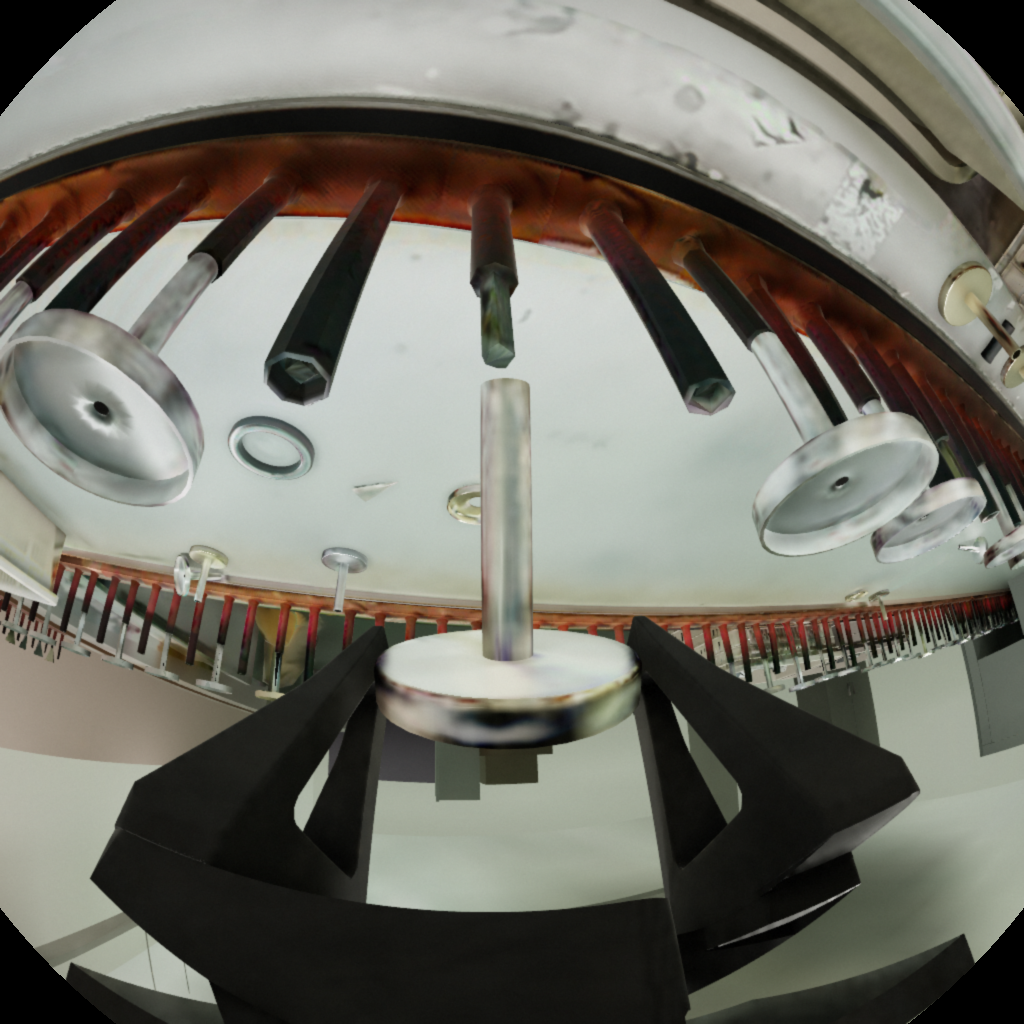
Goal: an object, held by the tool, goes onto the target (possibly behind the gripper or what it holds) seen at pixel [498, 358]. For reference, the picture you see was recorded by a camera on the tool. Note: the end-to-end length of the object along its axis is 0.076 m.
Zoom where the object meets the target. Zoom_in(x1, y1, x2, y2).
zoom_in(390, 310, 620, 540)
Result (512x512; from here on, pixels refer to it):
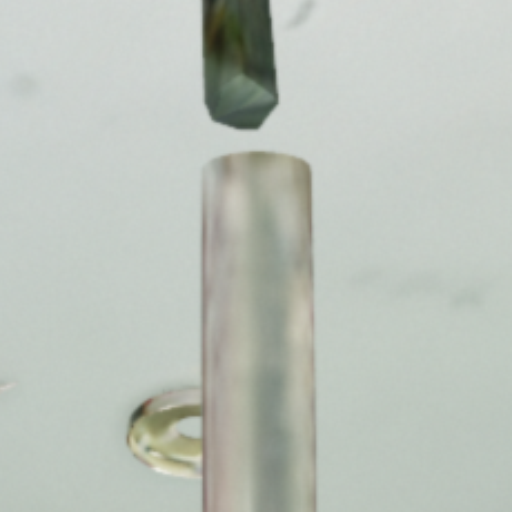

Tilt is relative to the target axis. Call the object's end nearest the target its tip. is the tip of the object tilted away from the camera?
no

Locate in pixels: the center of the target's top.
[241, 107]

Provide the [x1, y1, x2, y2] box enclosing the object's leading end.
[201, 151, 310, 187]

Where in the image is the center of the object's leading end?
[256, 170]

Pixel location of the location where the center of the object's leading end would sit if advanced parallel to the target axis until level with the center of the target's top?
[254, 112]
